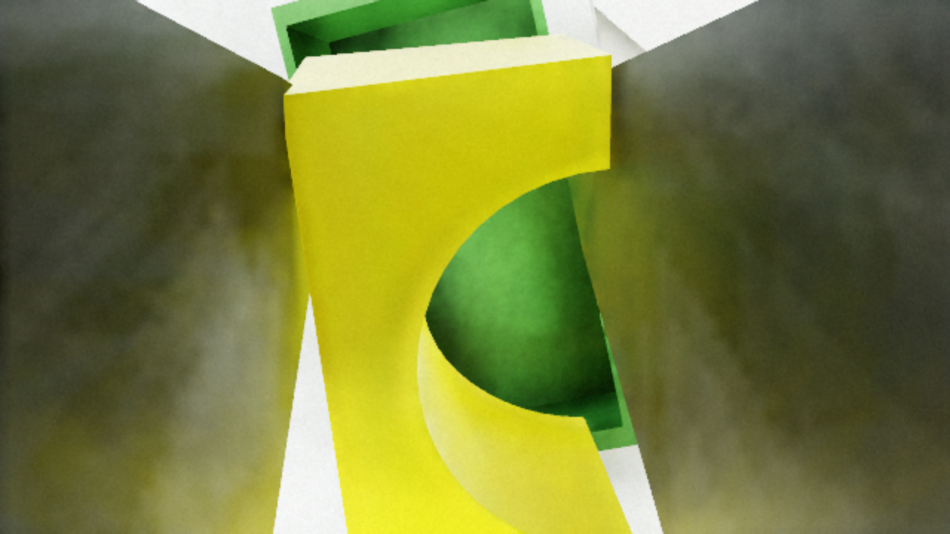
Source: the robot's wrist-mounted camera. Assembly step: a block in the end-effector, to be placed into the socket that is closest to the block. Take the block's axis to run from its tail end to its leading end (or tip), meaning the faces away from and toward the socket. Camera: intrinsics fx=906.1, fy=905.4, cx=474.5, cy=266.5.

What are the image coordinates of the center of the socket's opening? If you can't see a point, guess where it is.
(455, 226)
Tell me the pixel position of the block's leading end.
(458, 286)
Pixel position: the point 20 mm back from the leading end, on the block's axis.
(465, 341)
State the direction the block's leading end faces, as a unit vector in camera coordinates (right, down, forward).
[-0.06, -0.28, 0.96]
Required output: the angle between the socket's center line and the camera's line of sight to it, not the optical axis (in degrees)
10.8
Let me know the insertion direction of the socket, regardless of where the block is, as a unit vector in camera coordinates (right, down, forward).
[0.15, -0.12, 0.98]
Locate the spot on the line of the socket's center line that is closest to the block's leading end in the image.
(443, 231)
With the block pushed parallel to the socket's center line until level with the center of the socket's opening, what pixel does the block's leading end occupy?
(468, 277)
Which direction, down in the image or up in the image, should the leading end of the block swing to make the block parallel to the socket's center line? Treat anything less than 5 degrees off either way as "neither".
down
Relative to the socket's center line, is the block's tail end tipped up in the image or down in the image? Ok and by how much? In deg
9.3 degrees down
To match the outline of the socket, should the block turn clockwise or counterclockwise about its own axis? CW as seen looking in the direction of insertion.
counterclockwise
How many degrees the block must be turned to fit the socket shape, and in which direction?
8.5° counterclockwise
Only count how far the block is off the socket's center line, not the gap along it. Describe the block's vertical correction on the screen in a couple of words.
Move it up
